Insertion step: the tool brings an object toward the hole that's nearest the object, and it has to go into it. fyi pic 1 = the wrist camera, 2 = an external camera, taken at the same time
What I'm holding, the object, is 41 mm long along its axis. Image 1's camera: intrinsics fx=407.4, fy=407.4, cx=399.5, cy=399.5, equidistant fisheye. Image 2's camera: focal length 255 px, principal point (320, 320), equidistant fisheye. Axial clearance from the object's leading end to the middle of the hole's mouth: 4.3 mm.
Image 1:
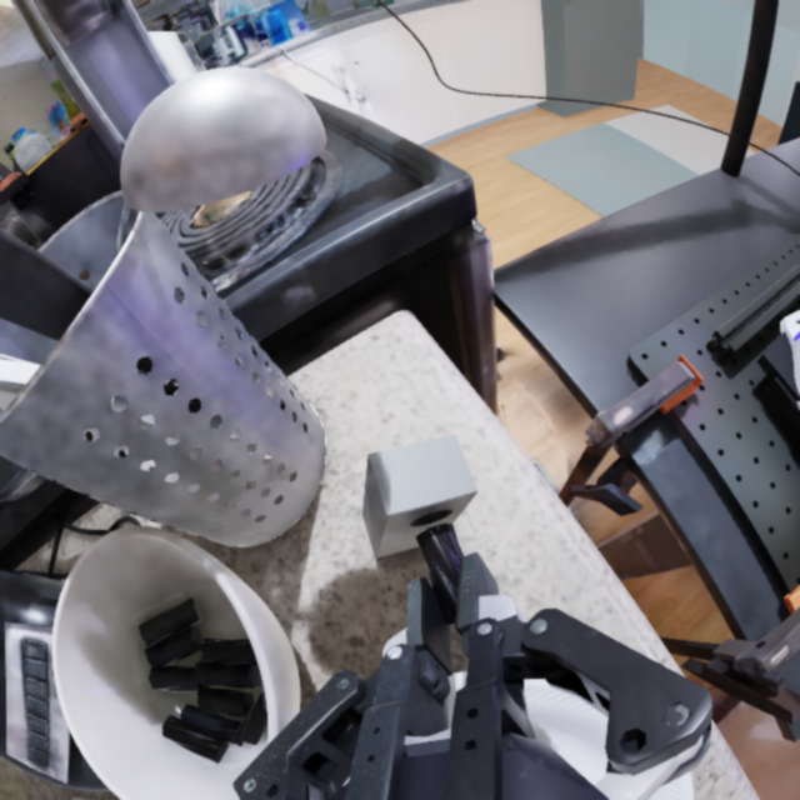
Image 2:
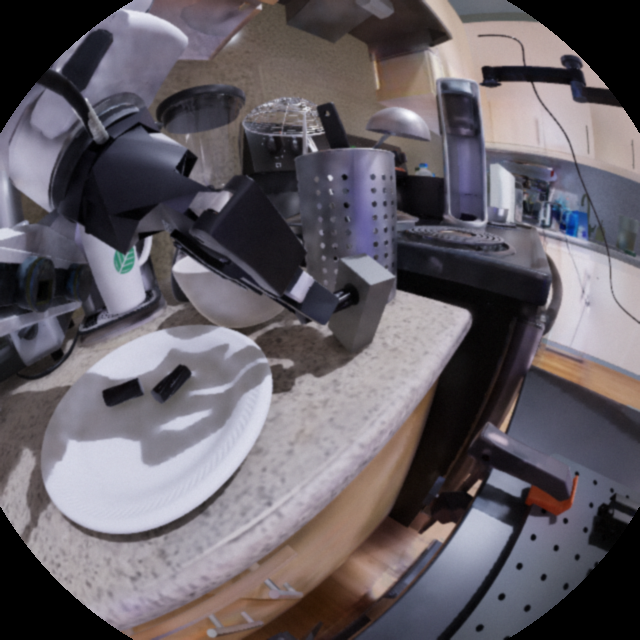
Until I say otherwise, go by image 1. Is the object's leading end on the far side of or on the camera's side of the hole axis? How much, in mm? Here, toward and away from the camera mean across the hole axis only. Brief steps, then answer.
Image 1: leading end at (433, 529), hole at (431, 518)
Image 2: leading end at (346, 298), hole at (351, 294)
Let g be the gap along the axis, d the offset away from image 1's camera, and s the offset to the right in image 1
s ≈ -0.6 mm
In image 1 it looks 4.7 mm out along the axis: 0.97 g + 0.23 d = 4.7
In image 2 it looks 1.5 mm across the axis (down is positive): 0.84 d + 0.54 s = 1.5
Solving: g = 4.3 mm, d = 2.2 mm
=> 2.2 mm to the far side
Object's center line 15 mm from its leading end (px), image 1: (445, 562)
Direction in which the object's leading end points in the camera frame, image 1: [-0.29, -0.81, 0.51]
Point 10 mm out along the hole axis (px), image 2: (340, 297)
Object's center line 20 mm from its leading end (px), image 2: (324, 305)
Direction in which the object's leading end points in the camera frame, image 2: [0.84, -0.32, 0.44]
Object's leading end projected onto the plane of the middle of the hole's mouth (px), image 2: (350, 296)
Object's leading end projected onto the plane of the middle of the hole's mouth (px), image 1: (430, 519)
